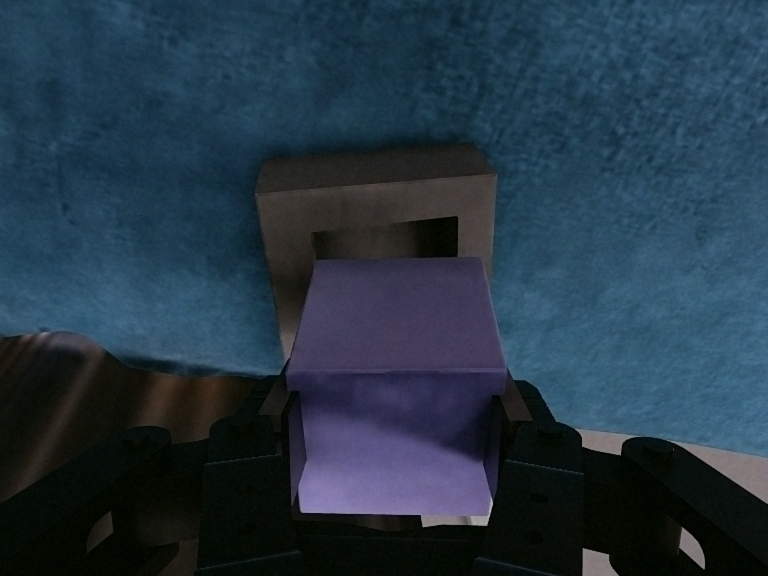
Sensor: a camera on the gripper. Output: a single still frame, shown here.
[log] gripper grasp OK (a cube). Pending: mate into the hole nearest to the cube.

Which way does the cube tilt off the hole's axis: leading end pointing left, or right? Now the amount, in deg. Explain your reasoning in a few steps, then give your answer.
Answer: Leading end at x=396, y=325
50 mm back along its center line: x=393, y=443
If it were straight, that would be at x=421, y=440
The difference has a component of 27.9 px left
At about 4.01 px/mm, that's 27.9 / 4.01 = 7.0 mm
Its tail end leans asin(7.0 / 50) = 8° that way, so its leading end points right
Answer: Right, 8°
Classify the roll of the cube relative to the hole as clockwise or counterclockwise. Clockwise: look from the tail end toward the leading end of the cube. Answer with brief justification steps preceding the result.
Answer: Across its leading end, its midline runs from x=318, y=324 to x=476, y=326
Matched to the hole, that would run from x=318, y=326 to x=476, y=323
So it's rolled about 2° clockwise
Answer: Clockwise
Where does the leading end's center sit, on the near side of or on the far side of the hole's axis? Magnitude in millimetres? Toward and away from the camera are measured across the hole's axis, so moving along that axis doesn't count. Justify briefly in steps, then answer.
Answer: Leading end at x=396, y=325, hole at x=386, y=288
Gap along the axis ≈ 33.0 mm
Pushed straight in, it lands at x=386, y=274
Its miss has a component of 13.4 px to the near side
Scale that way ≈ 2.28 px/mm
Offset = 13.4 / 2.28 = 5.9 mm
Answer: Near side, 5.9 mm
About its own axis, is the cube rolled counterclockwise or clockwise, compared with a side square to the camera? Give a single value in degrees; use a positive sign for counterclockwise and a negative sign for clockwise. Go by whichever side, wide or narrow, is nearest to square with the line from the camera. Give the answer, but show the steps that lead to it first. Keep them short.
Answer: Across its leading end, its midline runs from x=318, y=324 to x=476, y=326
Square to the camera, that would run from x=318, y=322 to x=476, y=327
So it's rolled about 2° counterclockwise
Answer: 2
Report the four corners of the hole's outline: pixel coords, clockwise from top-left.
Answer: x=306, y=229, x=458, y=216, x=455, y=339, x=322, y=352
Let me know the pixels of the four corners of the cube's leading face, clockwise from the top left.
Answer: x=312, y=255, x=482, y=256, x=471, y=386, x=324, y=384
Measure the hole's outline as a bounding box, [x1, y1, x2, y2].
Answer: [306, 216, 458, 352]
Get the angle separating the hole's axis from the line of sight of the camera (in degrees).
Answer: 32°
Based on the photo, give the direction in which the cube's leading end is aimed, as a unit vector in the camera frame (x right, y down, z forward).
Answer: [0.04, -0.53, 0.84]
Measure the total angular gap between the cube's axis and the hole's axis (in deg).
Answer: 8°
